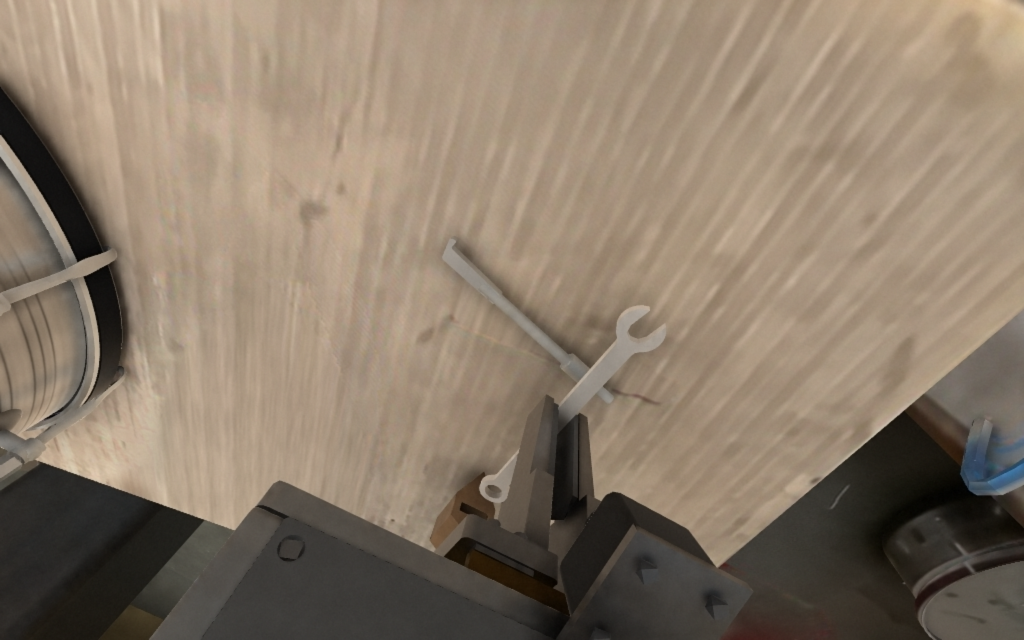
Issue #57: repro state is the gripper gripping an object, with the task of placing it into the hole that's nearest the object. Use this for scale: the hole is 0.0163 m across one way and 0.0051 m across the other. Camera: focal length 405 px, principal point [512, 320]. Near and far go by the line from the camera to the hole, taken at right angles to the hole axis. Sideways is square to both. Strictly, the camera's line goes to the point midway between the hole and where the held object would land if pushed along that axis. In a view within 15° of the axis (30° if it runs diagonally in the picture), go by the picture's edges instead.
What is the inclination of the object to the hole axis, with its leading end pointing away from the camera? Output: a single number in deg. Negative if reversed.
0

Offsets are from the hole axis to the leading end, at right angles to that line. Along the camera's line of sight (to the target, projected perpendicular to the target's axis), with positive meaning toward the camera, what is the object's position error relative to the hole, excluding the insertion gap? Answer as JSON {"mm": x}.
{"mm": 3}

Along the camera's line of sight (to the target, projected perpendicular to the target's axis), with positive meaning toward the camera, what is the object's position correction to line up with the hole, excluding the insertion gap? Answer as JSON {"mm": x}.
{"mm": -3}

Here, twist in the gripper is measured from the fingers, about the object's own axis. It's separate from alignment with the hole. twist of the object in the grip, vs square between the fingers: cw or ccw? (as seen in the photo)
cw

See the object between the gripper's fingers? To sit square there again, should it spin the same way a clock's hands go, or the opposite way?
It should spin the opposite way to a clock's hands, by 7°.

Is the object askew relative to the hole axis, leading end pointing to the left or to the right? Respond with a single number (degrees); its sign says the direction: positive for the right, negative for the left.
-1

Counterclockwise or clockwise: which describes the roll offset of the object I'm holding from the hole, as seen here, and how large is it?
Clockwise, 7°.
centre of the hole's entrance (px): [474, 512]
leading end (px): [487, 496]
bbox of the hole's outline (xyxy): [459, 501, 488, 523]
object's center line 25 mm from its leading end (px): [511, 469]
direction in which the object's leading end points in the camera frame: [-0.49, 0.72, 0.49]

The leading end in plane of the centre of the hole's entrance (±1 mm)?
no
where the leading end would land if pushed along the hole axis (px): [470, 515]
